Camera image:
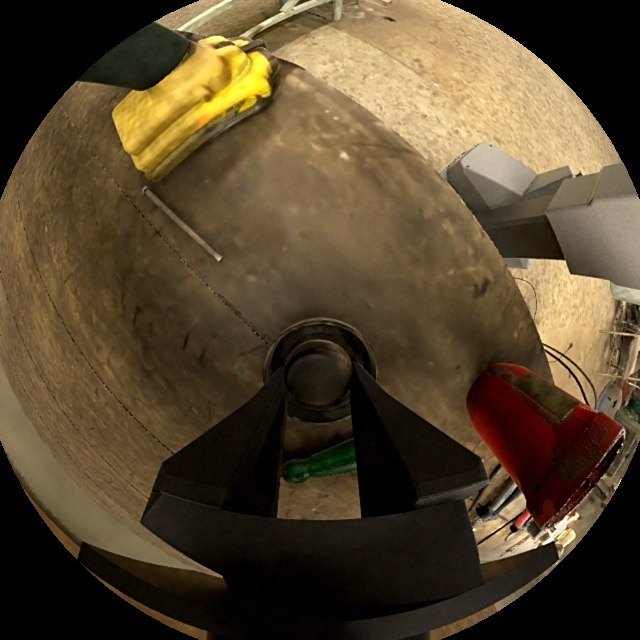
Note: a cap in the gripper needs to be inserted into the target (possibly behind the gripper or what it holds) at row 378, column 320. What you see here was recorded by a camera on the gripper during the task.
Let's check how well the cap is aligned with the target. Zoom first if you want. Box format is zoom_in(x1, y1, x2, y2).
zoom_in(180, 210, 450, 480)
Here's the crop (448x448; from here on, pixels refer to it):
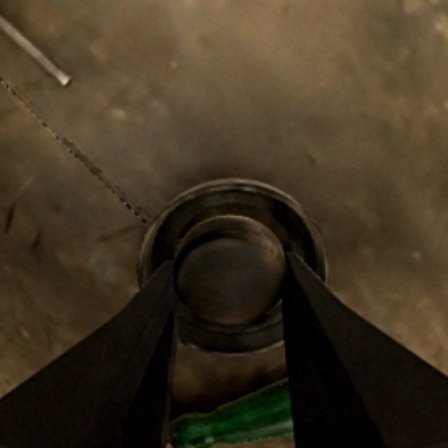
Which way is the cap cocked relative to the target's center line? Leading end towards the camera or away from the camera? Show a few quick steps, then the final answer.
If it were straight, the cap would be seen about 24° from end-on
It's seen about 33° from end-on
Its tail end leans 33 - 24 = 9° away from the camera, so its leading end points towards the camera
=> Towards
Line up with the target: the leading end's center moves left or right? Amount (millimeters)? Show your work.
Leading end at [230, 262], target at [233, 279]
Gap along the axis ≈ 7.1 mm
Pushed straight in, it lands at [230, 253]
Its miss has a component of 3.5 px left
Scale that way ≈ 3.19 px/mm
Offset = 3.5 / 3.19 = 1.1 mm
=> Right, 1.1 mm
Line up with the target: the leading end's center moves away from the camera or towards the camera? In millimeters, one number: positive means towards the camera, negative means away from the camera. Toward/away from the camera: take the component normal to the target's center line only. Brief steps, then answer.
Leading end at [230, 262], target at [233, 279]
Gap along the axis ≈ 7.1 mm
Pushed straight in, it lands at [230, 253]
Its miss has a component of 26.7 px towards the camera
Scale that way ≈ 2.87 px/mm
Offset = 26.7 / 2.87 = 9.3 mm
=> -9.3
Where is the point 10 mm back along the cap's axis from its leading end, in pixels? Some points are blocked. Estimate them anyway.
[230, 282]
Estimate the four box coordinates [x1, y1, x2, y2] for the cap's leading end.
[176, 214, 284, 304]
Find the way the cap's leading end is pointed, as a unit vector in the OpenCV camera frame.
[0.00, -0.37, 0.93]
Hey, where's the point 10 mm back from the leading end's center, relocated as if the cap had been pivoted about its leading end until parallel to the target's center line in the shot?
[229, 277]
